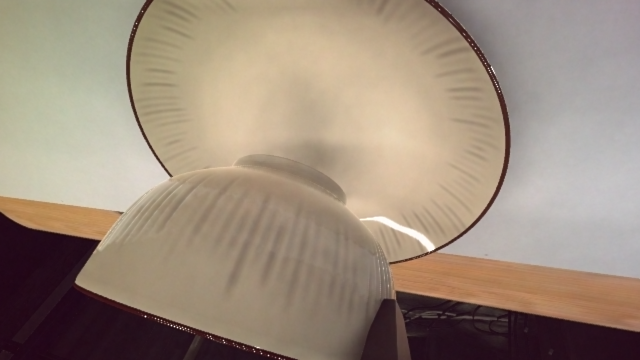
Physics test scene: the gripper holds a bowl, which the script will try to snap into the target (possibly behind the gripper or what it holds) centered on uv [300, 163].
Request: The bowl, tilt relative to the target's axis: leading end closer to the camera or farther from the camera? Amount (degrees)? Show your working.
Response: If it were straight, the bowl would be seen about 50° from end-on
It's seen about 69° from end-on
Its tail end leans 69 - 50 = 19° farther from the camera, so its leading end points closer to the camera
So: Closer, 19°

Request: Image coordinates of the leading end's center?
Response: (290, 184)

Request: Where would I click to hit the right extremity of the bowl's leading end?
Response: (345, 204)

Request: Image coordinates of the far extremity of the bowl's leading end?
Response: (281, 201)

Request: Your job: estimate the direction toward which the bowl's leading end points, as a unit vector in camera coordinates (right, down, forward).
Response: [0.27, -0.87, 0.40]

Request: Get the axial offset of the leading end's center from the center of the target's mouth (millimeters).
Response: 13.8 mm

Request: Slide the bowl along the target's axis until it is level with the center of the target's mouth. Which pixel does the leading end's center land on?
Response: (299, 165)

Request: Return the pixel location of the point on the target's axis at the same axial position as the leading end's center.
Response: (291, 183)

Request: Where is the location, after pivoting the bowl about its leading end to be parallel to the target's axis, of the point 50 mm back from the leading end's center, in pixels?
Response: (246, 281)
